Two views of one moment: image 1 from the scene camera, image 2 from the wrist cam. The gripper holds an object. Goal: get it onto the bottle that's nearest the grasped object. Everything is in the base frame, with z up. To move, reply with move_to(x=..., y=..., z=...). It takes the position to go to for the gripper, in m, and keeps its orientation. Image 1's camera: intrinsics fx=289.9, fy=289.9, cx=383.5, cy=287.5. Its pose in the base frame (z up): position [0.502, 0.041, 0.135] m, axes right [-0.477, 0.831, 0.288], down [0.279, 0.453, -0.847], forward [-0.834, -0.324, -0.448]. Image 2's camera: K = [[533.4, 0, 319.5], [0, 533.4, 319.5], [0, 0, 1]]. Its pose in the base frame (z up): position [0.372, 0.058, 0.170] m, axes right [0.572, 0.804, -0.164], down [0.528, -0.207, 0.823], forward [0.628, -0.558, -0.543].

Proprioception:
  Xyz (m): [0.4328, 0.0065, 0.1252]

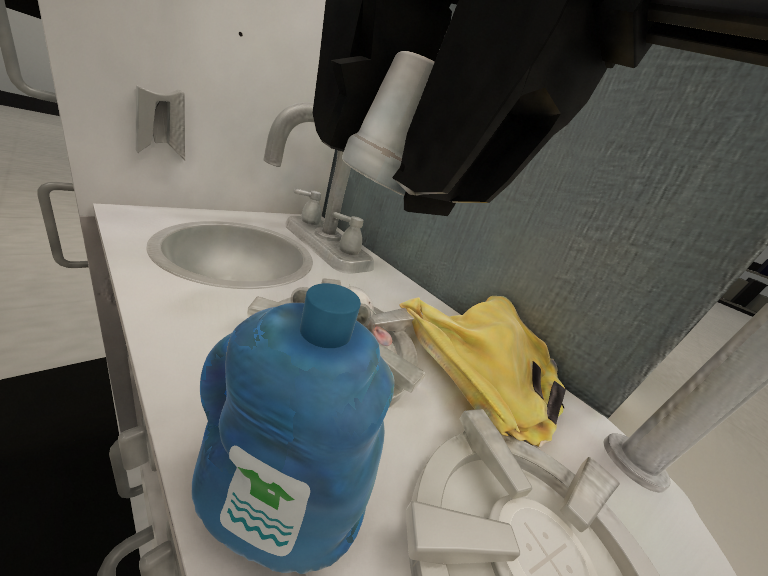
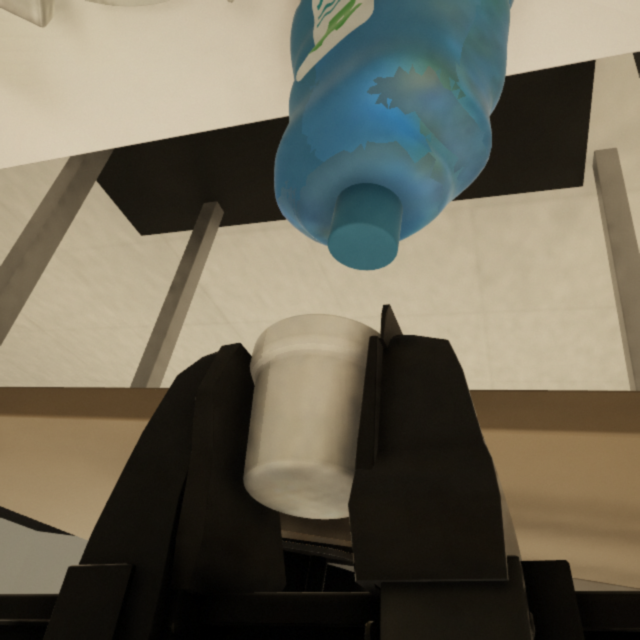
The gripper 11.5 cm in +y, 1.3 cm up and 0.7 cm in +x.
move_to(x=0.4398, y=0.1215, z=0.1382)
